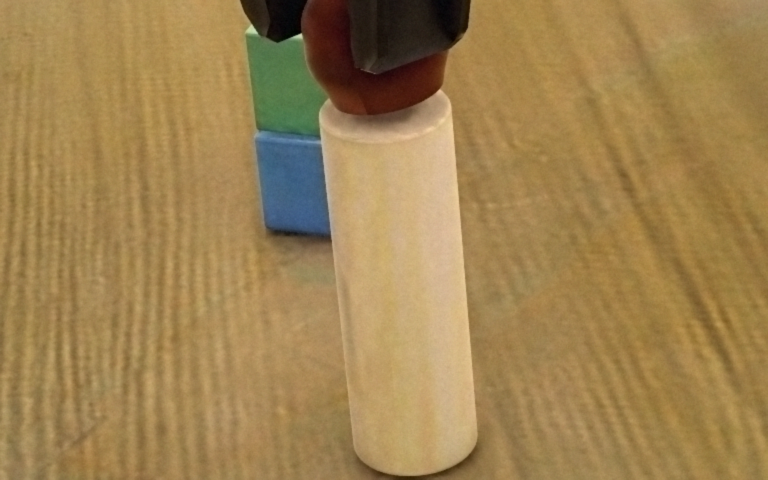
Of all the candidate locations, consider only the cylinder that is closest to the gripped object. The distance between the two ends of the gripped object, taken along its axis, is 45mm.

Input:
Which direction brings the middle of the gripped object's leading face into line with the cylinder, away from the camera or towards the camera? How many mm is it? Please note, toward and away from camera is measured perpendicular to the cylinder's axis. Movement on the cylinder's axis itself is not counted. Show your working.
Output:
Bottom at (388, 89), cylinder at (384, 107)
Gap along the axis ≈ 3.5 mm
Pushed straight on, it lands at (389, 104)
Its miss has a component of 2.8 px away from the camera
Scale that way ≈ 2.08 px/mm
Offset = 2.8 / 2.08 = 1.3 mm
Answer: 1.3 mm towards

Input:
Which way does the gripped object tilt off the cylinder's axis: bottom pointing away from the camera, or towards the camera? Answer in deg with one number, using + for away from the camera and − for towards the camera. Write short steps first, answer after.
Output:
Bottom at (388, 89)
10 mm back along its center line: (378, 48)
If it were straight, that would be at (384, 49)
The difference has a component of 1.4 px away from the camera
At about 2.02 px/mm, that's 1.4 / 2.02 = 0.7 mm
Its top leans asin(0.7 / 10) = 4° that way, so its bottom points towards the camera
Answer: -4

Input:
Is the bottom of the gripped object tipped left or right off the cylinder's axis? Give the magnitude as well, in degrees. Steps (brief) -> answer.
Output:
Bottom at (388, 89)
10 mm back along its center line: (378, 48)
If it were straight, that would be at (384, 49)
The difference has a component of 5.6 px left
At about 4.56 px/mm, that's 5.6 / 4.56 = 1.2 mm
Its top leans asin(1.2 / 10) = 7° that way, so its bottom points right
Answer: 7° right

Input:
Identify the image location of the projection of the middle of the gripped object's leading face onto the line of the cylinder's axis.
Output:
(383, 93)
